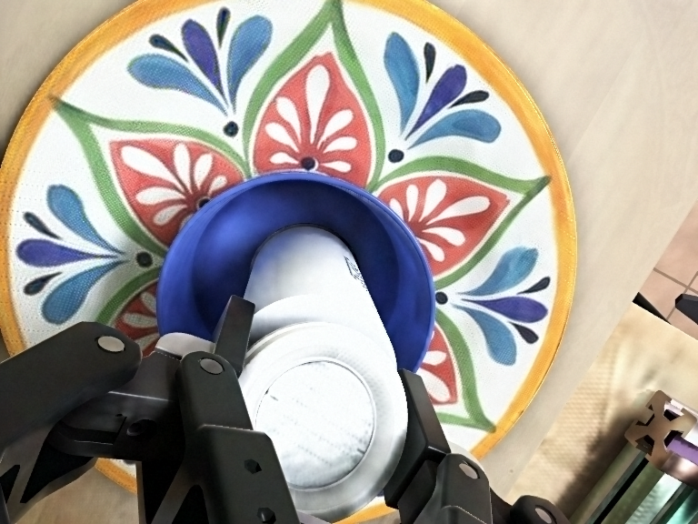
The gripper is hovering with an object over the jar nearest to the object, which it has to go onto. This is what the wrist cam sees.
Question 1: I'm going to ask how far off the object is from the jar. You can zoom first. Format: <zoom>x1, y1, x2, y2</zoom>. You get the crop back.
<zoom>20, 114, 430, 524</zoom>
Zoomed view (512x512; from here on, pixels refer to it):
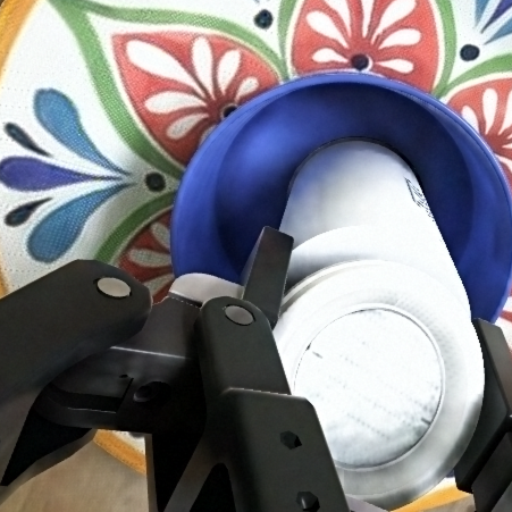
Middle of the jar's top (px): [363, 330]
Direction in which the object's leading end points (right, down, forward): [-0.32, 0.06, 0.95]
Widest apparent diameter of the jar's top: 220 px
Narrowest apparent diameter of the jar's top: 199 px
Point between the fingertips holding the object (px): [367, 307]

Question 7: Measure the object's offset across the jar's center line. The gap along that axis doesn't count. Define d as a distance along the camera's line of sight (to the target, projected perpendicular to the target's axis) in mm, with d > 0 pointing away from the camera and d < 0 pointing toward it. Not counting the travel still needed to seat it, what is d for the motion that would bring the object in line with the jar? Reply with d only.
-3.7

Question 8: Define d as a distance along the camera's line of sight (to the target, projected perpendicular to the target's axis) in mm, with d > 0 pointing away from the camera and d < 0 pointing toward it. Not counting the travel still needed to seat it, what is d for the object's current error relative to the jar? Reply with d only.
3.7
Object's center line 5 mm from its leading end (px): [373, 389]
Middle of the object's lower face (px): [366, 384]

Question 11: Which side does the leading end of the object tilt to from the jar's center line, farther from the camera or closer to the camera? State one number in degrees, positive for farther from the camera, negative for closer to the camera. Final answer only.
17

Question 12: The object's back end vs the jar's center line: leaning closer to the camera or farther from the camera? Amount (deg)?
17 degrees closer
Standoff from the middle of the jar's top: 16.6 mm

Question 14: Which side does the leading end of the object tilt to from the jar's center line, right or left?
Left

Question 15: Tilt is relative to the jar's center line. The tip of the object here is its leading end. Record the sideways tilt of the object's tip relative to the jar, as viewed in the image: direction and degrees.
Left, 14°
